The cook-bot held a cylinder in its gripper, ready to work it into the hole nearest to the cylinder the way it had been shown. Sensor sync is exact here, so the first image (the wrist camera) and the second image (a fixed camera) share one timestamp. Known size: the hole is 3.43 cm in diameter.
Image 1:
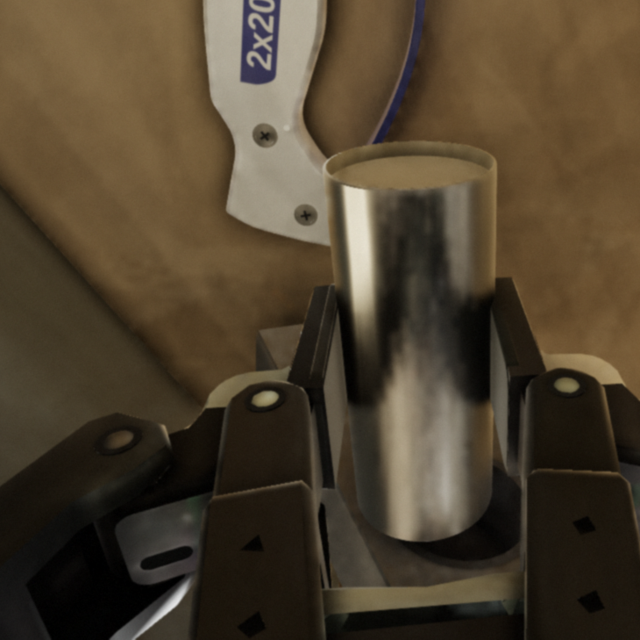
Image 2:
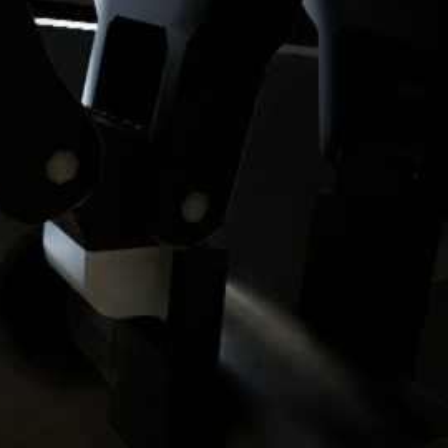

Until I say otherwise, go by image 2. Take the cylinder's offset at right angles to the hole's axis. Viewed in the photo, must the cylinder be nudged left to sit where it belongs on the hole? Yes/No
Yes
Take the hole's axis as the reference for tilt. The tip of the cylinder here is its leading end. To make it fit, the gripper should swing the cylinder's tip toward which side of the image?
Right
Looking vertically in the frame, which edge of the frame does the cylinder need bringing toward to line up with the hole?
The bottom edge
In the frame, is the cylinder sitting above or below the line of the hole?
Above
